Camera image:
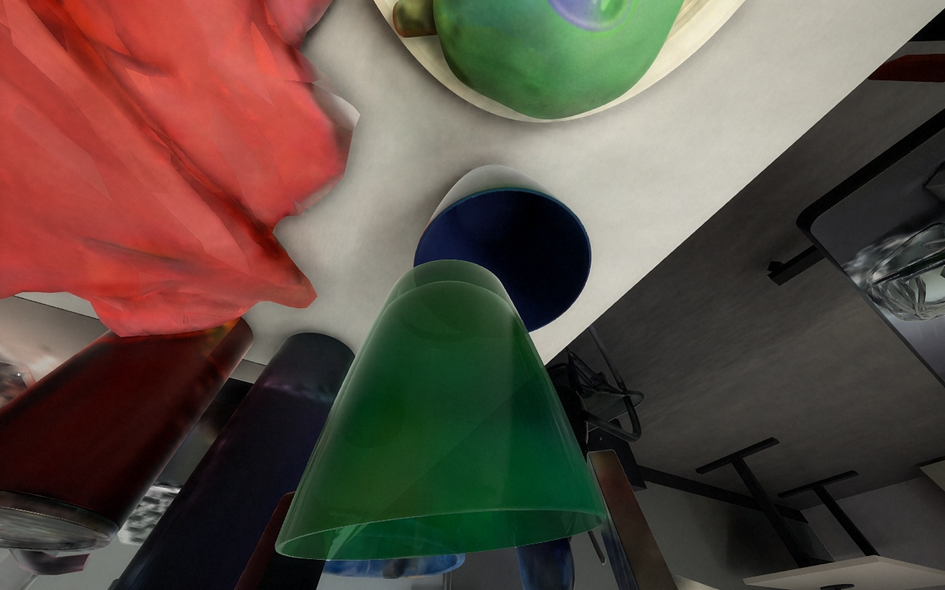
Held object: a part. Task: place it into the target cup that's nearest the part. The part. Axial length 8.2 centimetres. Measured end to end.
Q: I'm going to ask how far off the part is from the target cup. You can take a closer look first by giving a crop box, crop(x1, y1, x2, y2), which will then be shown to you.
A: crop(170, 70, 660, 560)
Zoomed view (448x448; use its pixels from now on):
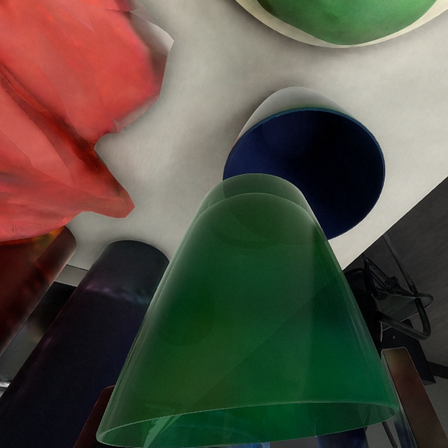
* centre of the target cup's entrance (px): [303, 187]
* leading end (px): [255, 213]
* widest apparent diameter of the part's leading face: 106 px
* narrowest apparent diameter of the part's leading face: 73 px
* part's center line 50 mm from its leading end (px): [258, 315]
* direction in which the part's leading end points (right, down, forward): [-0.08, -0.71, 0.70]
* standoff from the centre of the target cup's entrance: 8.0 mm
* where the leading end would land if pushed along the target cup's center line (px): [255, 203]

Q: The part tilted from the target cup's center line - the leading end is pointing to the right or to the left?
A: left

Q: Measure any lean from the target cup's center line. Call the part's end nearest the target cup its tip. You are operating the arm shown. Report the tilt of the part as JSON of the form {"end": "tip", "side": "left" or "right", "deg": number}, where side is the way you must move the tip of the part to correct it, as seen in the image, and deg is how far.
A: {"end": "tip", "side": "right", "deg": 3}

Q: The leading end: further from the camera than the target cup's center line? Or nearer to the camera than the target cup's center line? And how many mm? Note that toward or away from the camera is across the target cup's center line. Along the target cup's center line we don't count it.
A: further, 8.1 mm

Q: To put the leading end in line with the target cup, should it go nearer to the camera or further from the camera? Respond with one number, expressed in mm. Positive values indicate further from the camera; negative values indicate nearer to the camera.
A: -8.1

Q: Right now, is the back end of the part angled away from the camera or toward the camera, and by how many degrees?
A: Away from the camera, 7 degrees

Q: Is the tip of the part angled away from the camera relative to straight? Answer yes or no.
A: no

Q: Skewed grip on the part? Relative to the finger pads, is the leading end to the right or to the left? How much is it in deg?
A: left, 1°
